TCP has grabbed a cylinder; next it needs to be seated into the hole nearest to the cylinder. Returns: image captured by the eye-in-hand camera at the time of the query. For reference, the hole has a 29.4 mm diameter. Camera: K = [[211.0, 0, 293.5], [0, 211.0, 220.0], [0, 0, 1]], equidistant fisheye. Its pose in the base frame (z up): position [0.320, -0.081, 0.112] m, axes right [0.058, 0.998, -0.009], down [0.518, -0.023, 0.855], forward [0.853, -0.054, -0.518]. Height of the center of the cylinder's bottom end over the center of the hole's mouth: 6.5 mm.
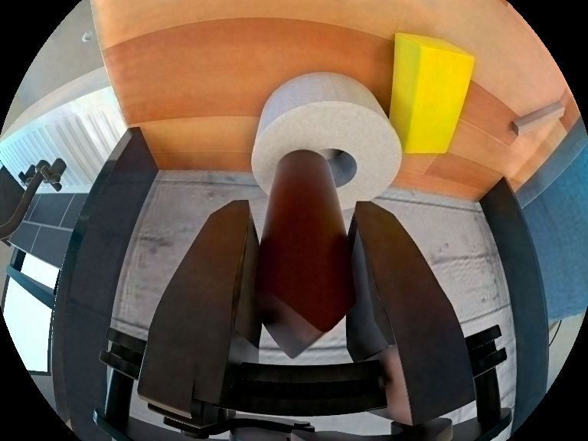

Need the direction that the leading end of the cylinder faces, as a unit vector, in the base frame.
[0.29, 0.00, -0.96]
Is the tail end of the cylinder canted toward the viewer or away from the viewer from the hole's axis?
toward
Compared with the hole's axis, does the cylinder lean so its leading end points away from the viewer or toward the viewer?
away
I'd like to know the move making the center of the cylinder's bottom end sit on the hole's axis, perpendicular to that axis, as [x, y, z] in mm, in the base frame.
[4.1, 12.9, 0.0]
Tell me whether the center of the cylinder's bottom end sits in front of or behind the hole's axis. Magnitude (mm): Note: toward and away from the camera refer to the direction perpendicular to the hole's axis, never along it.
in front, 5.1 mm
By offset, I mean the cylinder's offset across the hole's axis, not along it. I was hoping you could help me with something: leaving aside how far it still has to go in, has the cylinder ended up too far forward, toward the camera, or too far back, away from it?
forward
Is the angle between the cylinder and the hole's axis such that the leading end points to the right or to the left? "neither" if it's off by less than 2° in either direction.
neither
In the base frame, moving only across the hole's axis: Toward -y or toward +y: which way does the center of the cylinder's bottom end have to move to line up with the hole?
+y
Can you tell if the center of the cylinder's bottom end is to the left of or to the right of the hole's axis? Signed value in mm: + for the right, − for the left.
-12.5
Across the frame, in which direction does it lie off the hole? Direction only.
left
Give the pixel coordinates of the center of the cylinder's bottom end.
(303, 175)
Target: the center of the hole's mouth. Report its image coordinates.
(328, 170)
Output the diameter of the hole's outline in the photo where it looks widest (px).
58 px
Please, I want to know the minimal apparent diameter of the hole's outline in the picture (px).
40 px
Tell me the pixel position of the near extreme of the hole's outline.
(328, 148)
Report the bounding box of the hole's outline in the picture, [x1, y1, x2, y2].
[299, 148, 357, 189]
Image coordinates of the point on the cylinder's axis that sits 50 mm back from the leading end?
(304, 262)
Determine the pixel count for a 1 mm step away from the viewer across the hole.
1.4
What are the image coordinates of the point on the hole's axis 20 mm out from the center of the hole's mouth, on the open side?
(332, 202)
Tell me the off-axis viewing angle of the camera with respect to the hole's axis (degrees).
46°
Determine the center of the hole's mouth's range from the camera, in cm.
10.8 cm
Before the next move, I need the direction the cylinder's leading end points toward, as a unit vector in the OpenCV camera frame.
[0.02, -0.67, 0.74]
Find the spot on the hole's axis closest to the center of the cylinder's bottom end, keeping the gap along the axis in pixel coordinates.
(329, 180)
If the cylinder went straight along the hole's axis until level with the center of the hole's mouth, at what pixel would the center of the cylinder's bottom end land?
(302, 165)
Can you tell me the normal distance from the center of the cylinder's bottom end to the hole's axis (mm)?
13.5 mm
